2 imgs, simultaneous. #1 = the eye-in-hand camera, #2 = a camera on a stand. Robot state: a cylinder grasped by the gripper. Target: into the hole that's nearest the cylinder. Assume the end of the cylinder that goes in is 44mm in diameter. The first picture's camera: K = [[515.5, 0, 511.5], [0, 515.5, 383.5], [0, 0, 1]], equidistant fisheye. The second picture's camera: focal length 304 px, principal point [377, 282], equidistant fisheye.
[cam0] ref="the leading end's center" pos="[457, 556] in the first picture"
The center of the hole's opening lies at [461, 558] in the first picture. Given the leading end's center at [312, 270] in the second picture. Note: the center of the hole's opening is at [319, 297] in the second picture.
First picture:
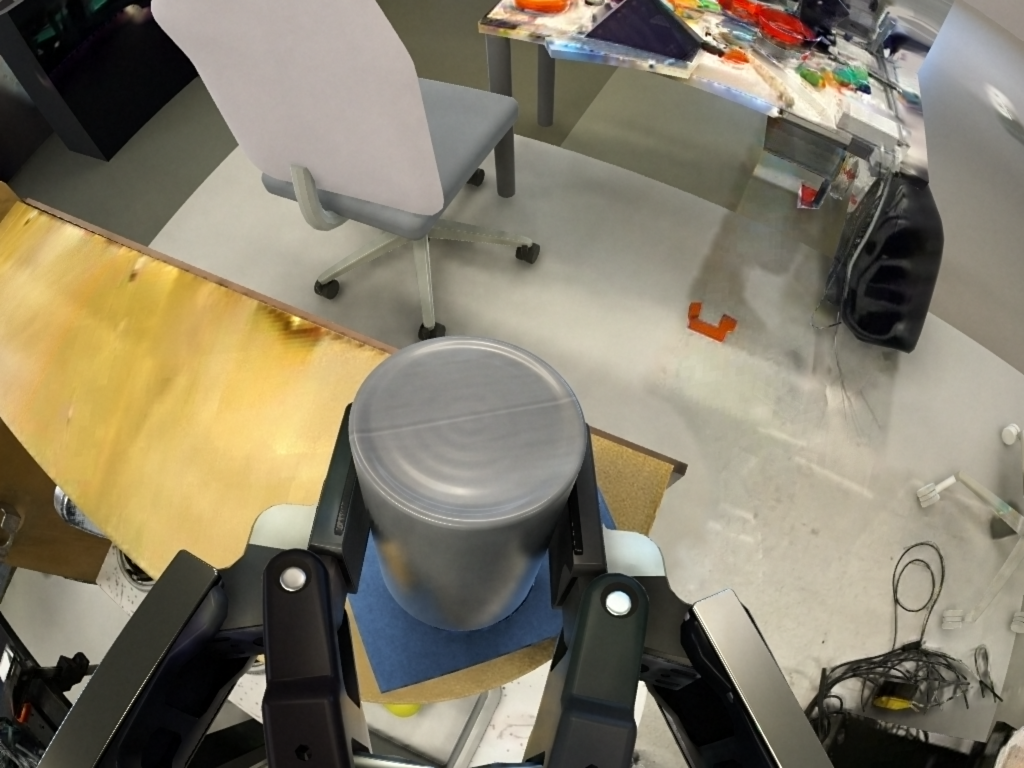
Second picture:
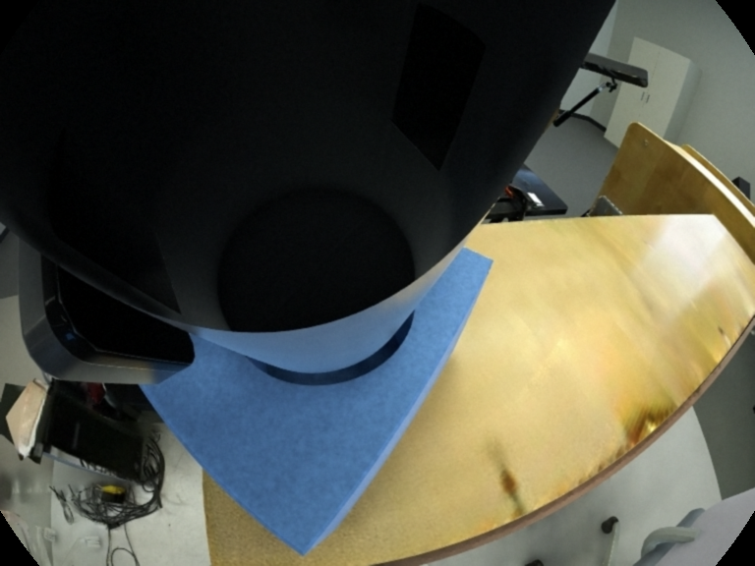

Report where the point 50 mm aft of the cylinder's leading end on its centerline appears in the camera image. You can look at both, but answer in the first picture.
[468, 456]

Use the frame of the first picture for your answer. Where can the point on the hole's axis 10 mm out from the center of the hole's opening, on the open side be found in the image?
[456, 555]

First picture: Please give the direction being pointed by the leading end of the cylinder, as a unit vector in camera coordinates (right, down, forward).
[-0.13, 0.67, 0.73]

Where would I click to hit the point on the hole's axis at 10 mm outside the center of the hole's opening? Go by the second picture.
[313, 268]

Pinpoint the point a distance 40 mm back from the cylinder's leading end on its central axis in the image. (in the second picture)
[273, 122]

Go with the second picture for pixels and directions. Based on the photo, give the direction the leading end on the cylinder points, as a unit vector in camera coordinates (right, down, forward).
[-0.08, 0.34, 0.94]

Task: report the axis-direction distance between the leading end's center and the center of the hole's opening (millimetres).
9.4 mm

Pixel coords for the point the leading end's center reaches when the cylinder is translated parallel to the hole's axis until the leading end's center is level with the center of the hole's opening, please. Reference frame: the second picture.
[318, 297]

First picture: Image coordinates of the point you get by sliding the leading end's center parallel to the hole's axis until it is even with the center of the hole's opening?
[462, 558]

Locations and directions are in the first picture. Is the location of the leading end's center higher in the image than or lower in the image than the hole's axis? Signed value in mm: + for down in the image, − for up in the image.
0.1

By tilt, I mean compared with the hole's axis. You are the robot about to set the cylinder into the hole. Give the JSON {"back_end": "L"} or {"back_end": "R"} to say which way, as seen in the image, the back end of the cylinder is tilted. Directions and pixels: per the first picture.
{"back_end": "R"}

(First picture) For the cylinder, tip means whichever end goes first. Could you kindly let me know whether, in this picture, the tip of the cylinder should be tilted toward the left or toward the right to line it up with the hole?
The tip should be tilted toward the right.

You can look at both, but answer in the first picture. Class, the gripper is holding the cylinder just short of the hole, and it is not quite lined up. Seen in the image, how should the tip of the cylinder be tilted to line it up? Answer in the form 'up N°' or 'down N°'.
up 19°

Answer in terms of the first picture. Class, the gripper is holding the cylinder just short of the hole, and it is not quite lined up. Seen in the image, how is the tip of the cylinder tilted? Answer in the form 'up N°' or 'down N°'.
down 19°
